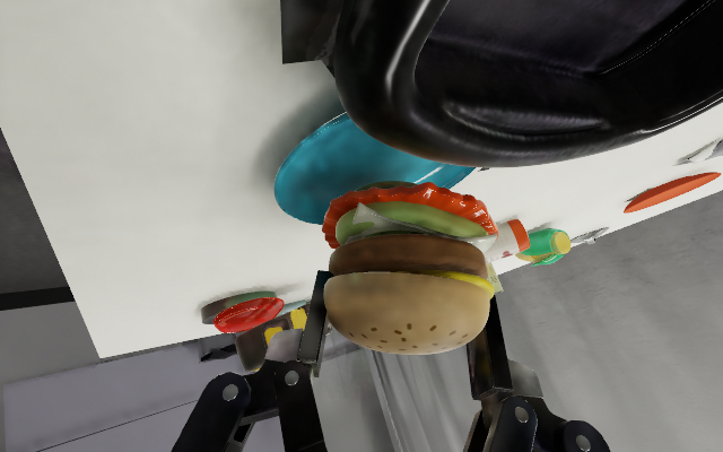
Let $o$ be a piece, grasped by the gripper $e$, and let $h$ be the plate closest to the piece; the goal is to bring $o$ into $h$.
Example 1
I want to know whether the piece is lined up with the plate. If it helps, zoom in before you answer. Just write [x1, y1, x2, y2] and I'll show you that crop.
[180, 12, 620, 452]
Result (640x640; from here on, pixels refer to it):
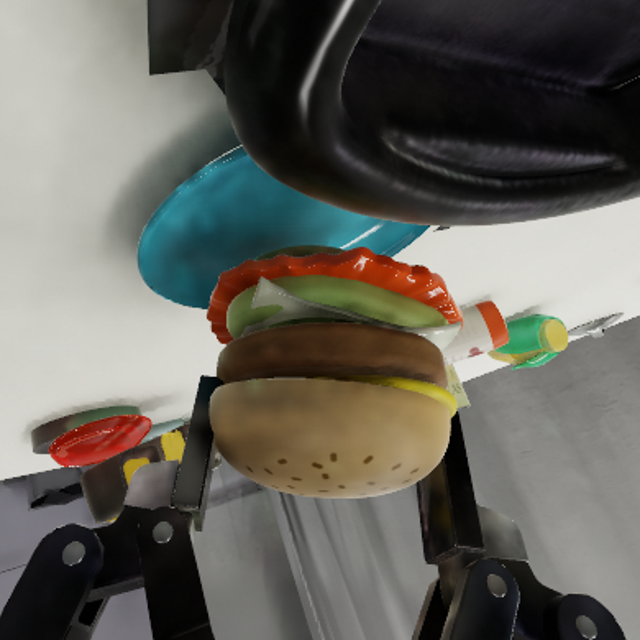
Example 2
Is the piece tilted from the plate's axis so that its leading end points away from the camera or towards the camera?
Away
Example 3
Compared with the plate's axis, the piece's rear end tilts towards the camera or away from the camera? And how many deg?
Towards, 9.7°
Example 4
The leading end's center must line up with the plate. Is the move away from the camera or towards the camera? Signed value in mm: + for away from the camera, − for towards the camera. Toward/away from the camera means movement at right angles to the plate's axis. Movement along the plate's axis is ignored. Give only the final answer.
-13.3
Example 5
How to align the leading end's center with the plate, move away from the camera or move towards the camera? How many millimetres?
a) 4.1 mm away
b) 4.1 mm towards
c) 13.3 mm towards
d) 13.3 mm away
c
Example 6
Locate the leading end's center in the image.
(311, 280)
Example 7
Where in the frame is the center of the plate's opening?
(301, 241)
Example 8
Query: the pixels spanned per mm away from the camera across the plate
1.5
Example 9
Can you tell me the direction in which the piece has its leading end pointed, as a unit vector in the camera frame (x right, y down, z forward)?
[0.07, -0.90, 0.43]
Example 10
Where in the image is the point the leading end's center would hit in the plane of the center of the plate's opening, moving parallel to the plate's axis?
(304, 259)
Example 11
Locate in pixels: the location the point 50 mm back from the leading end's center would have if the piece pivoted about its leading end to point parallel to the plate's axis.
(363, 430)
